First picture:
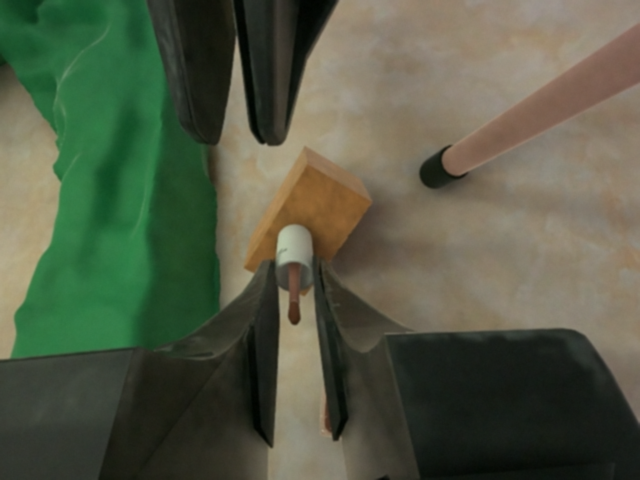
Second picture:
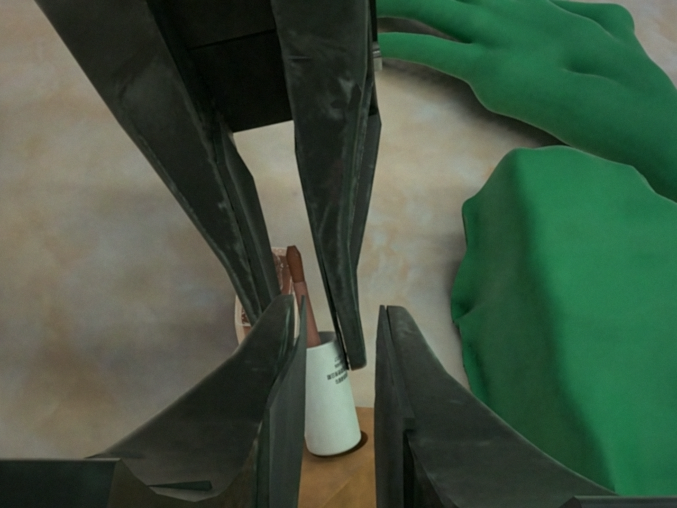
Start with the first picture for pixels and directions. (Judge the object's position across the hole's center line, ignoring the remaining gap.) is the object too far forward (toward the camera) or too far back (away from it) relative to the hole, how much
too far forward, 5 mm

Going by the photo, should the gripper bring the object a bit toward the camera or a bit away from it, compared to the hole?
A bit away from the camera, 5 mm.
